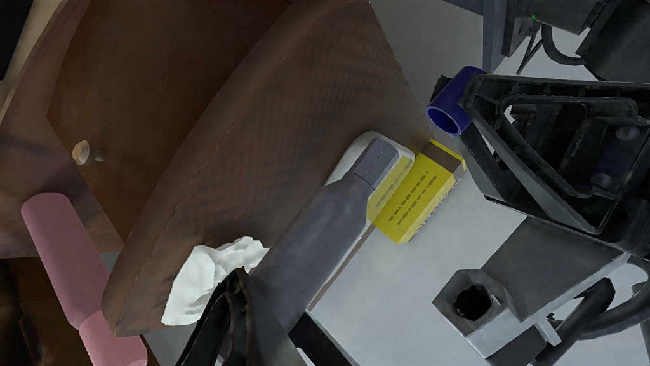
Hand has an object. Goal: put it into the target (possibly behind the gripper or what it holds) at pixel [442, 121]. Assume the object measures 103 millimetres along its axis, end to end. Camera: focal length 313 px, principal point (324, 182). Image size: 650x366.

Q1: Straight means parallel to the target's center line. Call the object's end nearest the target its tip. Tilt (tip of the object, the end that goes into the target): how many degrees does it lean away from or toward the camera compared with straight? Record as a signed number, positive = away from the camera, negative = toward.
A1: 7°
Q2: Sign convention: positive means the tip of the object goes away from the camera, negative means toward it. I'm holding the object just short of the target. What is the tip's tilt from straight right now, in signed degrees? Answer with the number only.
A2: 7
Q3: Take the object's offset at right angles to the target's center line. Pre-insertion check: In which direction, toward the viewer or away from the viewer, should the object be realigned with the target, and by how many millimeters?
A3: Toward the viewer, 2.0 mm
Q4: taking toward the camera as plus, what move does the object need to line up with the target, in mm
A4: +2.0 mm
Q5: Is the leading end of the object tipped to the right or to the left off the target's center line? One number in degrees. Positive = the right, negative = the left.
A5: -6
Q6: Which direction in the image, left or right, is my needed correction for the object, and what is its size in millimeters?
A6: Right, 10.1 mm
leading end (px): (386, 147)
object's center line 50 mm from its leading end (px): (315, 242)
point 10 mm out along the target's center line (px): (426, 138)
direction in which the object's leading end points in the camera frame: [0.60, -0.79, 0.14]
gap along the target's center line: 23.5 mm
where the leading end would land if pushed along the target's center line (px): (423, 107)
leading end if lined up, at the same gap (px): (404, 162)
